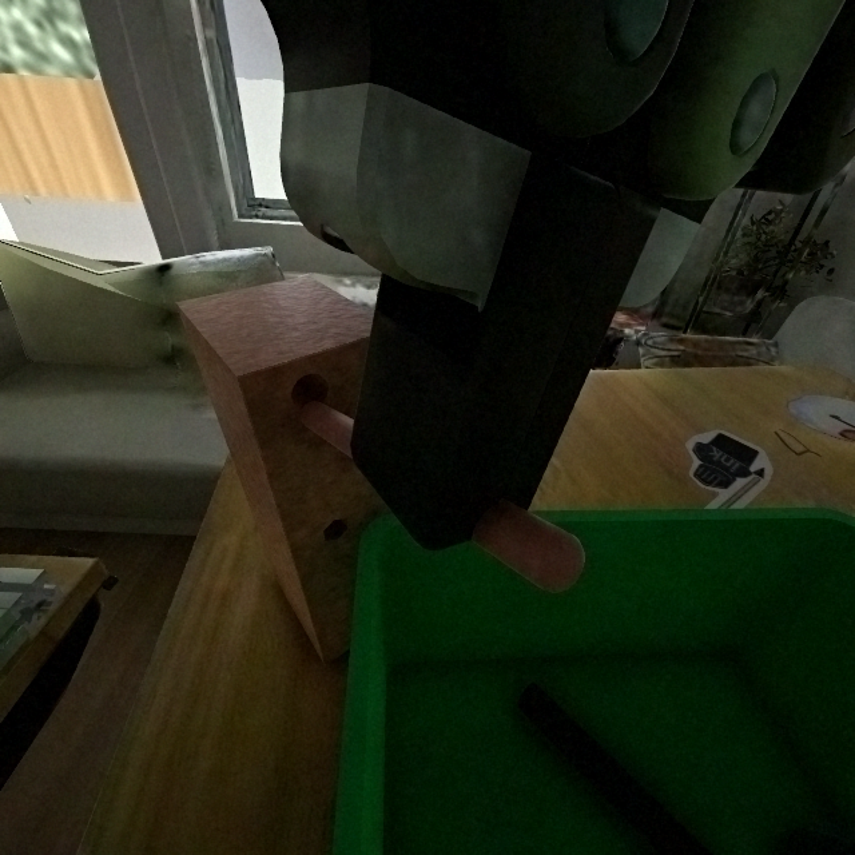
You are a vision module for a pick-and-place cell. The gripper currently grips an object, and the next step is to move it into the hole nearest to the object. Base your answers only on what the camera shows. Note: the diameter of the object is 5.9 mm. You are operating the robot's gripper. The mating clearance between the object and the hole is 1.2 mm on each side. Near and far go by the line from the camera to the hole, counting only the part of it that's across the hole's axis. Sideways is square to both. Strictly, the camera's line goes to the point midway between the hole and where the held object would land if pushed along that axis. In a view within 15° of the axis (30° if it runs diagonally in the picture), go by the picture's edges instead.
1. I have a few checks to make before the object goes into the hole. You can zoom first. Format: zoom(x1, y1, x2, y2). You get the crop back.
zoom(250, 340, 410, 500)
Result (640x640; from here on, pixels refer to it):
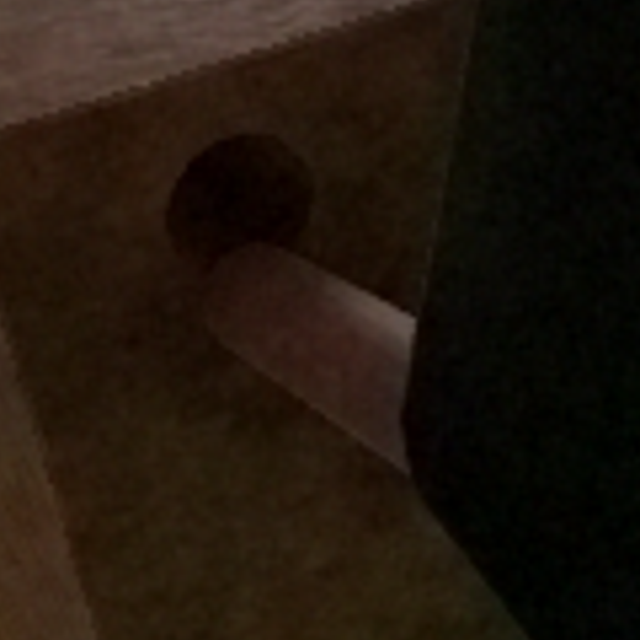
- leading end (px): (247, 292)
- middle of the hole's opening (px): (242, 205)
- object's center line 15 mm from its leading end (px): (365, 364)
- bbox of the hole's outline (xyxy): [165, 132, 314, 275]
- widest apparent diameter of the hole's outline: 161 px
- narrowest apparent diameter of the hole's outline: 129 px
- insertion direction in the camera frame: [-0.62, -0.49, 0.62]
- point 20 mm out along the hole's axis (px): (439, 397)
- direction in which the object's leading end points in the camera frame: [-0.58, -0.25, 0.77]
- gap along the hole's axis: 1.3 mm
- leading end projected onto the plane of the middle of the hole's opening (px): (235, 280)
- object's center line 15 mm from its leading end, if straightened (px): (387, 438)

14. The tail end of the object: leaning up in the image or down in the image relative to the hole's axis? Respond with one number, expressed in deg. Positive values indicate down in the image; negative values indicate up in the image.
-7

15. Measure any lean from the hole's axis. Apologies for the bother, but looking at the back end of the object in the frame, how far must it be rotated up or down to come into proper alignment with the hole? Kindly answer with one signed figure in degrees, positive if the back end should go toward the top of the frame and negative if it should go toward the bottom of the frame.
-7°

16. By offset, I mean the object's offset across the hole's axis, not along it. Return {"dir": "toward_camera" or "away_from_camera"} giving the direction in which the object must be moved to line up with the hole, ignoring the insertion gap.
{"dir": "toward_camera"}

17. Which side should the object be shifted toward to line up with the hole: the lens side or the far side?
the lens side

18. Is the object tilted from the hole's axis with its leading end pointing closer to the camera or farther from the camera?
farther
